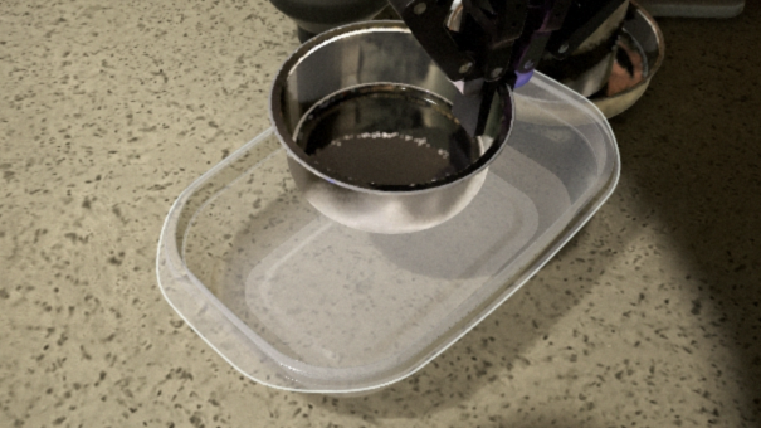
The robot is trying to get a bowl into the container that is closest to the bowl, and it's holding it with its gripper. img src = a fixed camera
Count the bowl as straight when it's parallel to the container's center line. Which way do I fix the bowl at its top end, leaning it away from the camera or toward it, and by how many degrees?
Away from the camera, 6°
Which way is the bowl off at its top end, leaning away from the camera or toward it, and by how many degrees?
Toward the camera, 6°
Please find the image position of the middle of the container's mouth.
(397, 180)
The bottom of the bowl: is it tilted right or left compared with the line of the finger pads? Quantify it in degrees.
Right, 7 degrees
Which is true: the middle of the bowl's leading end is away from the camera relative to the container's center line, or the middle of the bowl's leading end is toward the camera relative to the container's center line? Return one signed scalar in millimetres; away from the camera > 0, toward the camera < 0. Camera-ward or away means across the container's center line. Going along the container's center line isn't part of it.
7
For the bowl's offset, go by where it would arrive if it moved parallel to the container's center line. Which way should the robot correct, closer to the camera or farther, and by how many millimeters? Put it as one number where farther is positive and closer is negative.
-7 mm
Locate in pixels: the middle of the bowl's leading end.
(386, 159)
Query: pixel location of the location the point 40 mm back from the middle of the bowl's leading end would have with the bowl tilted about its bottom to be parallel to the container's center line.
(386, 96)
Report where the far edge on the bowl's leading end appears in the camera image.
(388, 93)
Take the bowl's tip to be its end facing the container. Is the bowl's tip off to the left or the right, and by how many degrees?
The left, 3°
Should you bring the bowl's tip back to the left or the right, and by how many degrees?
The right, 3°
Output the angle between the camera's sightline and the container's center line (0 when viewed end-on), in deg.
45 degrees
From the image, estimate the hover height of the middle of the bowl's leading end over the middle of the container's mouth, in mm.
8 mm
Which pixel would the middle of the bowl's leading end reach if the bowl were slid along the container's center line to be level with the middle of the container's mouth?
(386, 171)
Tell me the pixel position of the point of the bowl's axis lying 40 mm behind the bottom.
(391, 103)
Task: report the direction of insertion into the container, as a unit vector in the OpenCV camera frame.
[0.04, 0.71, 0.70]
